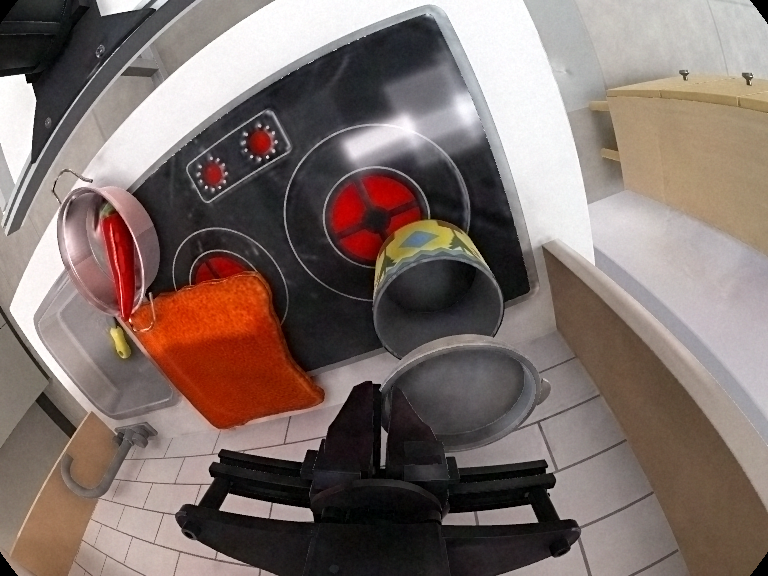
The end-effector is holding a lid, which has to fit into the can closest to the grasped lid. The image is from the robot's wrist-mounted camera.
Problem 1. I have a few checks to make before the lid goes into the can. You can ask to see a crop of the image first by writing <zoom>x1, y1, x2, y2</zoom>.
<zoom>260, 130, 570, 440</zoom>
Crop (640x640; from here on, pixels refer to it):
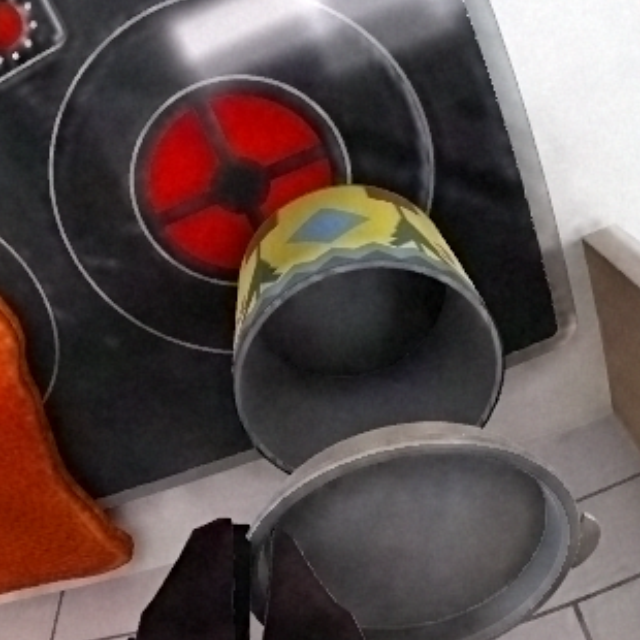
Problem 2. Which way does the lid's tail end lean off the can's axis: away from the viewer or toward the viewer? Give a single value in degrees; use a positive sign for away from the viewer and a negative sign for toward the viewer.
-0.5
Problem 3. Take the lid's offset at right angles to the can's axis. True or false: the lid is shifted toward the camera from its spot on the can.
False
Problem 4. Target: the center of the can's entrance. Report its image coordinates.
(371, 387)
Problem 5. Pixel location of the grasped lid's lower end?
(407, 538)
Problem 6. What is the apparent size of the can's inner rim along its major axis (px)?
258 px
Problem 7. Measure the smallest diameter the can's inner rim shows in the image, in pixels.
211 px
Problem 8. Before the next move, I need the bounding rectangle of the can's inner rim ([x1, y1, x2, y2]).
[240, 268, 495, 484]
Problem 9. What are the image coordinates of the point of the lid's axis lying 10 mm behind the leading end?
(414, 577)
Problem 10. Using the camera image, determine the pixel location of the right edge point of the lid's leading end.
(550, 503)
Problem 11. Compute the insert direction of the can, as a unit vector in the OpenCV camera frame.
[0.01, -0.49, 0.87]
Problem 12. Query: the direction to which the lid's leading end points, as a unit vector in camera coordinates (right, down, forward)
[0.03, -0.49, 0.87]
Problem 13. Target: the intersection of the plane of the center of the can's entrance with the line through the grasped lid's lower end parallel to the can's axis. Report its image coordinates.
(382, 428)
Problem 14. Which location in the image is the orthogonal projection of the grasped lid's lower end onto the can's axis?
(396, 496)
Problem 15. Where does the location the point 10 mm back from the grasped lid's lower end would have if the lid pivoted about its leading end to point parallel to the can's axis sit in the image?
(416, 577)
